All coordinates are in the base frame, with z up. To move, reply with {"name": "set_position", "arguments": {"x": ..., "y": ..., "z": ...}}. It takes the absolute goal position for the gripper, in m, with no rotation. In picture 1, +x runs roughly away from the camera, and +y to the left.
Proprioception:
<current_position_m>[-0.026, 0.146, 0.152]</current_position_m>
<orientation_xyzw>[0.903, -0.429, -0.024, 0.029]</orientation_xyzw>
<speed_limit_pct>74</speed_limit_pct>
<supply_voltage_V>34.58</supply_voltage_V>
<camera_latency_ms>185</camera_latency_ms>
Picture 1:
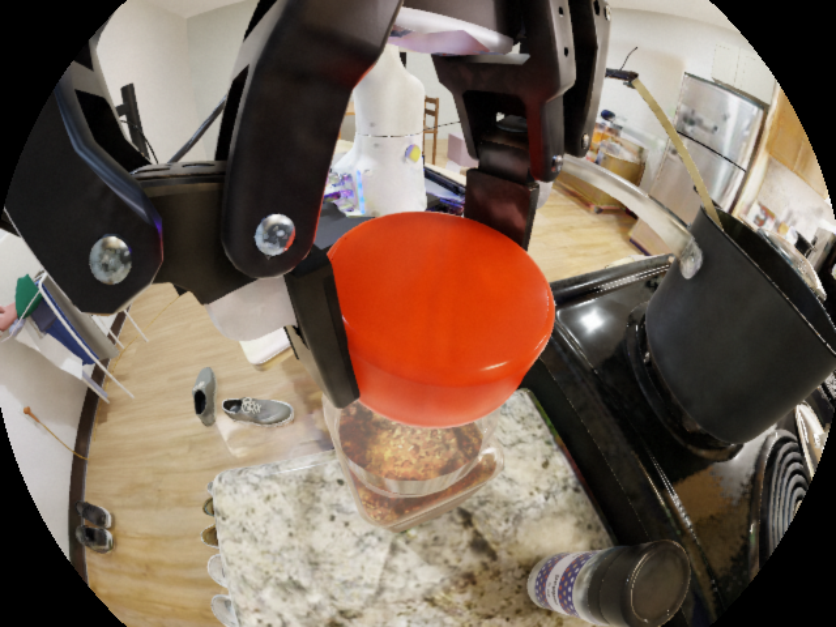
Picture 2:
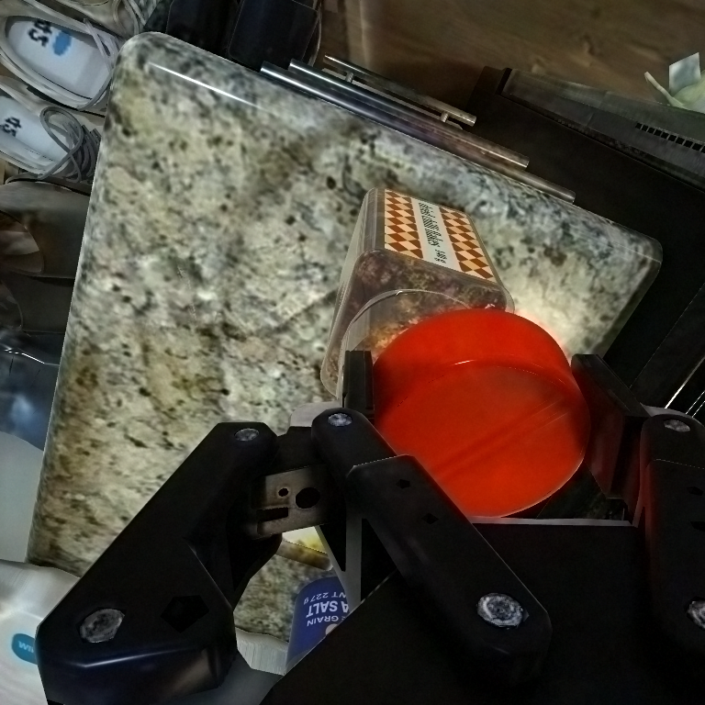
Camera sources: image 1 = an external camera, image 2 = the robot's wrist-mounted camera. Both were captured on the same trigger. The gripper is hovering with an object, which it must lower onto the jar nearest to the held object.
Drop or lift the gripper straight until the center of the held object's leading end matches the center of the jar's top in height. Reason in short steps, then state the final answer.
Now at [-0.026, 0.146, 0.152]
Move by [0.000, 0.000, -0.011]
x: -0.026 + 0.000 = -0.026
y: 0.146 + 0.000 = 0.146
z: 0.152 - 0.011 = 0.141
=> {"name": "set_position", "arguments": {"x": -0.026, "y": 0.146, "z": 0.141}}
